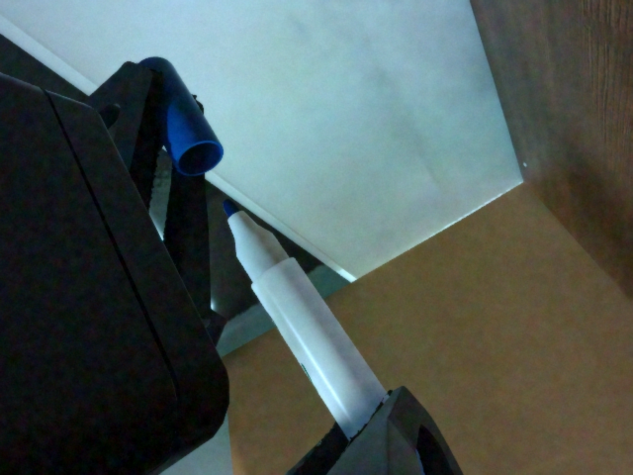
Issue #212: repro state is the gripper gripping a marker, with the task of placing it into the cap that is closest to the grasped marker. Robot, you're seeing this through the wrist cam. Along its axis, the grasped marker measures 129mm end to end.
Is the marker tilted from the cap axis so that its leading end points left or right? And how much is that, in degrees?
left, 4.1 degrees
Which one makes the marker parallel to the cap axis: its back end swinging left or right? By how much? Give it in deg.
left, 4.1 degrees
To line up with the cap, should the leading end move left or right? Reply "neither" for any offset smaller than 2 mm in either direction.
neither
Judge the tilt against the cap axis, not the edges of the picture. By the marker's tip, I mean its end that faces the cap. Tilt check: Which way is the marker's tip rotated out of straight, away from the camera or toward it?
The tip is rotated 7.8° toward the camera.
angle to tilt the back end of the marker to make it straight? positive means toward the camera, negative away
+7.8°
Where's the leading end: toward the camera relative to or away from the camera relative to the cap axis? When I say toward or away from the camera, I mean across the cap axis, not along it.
away
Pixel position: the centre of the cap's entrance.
[200, 158]
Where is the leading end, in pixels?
[224, 199]
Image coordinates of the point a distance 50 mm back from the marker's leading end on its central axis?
[315, 336]
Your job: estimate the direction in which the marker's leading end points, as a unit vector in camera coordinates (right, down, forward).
[-0.56, -0.80, 0.20]
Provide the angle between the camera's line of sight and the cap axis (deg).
53.6 degrees
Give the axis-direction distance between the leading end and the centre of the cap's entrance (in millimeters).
12 mm
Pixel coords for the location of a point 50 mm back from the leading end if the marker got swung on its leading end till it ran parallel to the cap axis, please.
[303, 341]
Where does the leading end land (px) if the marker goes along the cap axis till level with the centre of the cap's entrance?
[209, 172]
